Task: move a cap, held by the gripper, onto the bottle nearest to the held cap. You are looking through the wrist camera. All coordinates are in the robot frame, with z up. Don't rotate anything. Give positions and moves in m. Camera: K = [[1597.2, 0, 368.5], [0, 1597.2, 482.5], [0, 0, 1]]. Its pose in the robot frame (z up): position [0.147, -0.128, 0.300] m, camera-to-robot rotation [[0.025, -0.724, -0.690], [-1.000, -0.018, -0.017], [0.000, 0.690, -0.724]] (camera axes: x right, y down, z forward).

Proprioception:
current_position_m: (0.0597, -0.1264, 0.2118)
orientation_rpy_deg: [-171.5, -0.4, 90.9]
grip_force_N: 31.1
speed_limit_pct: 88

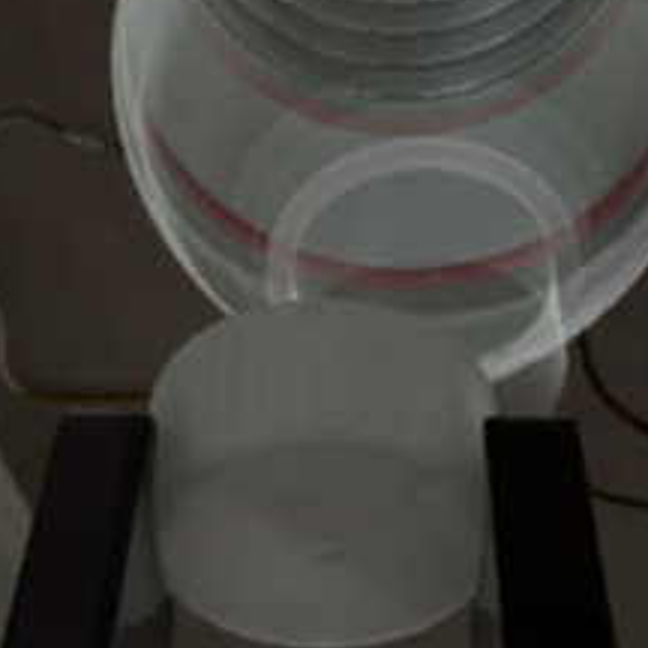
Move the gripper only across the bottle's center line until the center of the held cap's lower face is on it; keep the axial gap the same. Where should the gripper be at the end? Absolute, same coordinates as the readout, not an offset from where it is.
(0.0564, -0.1350, 0.2118)
